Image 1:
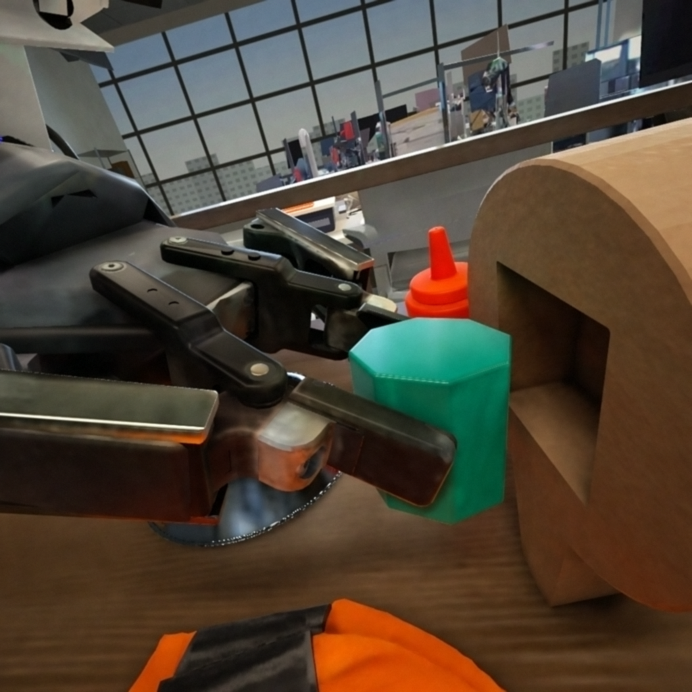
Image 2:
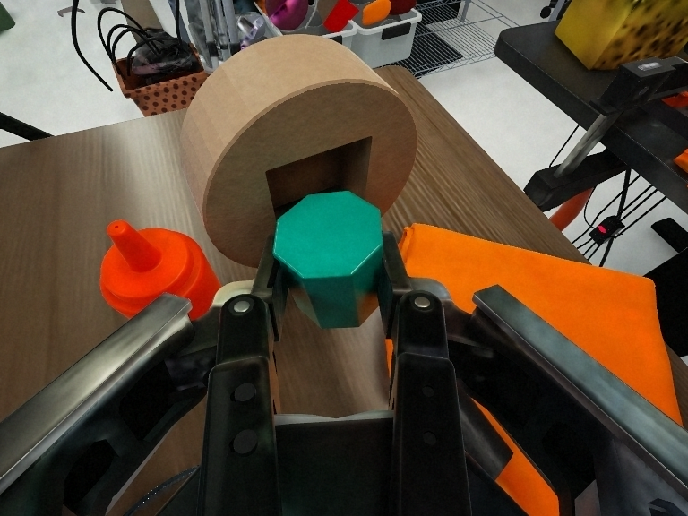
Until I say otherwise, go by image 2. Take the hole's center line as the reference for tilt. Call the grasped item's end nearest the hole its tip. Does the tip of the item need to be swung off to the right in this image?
No.
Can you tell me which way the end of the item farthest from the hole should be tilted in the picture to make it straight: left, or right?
Right
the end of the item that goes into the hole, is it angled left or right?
right
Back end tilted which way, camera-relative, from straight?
Toward the camera.
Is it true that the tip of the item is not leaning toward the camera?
Yes
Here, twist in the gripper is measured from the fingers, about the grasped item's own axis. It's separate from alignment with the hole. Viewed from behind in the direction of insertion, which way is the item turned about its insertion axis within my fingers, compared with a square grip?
Anticlockwise
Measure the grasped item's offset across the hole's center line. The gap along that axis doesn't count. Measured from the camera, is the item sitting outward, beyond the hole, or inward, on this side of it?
Outward
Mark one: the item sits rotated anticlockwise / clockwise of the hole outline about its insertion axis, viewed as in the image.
anticlockwise
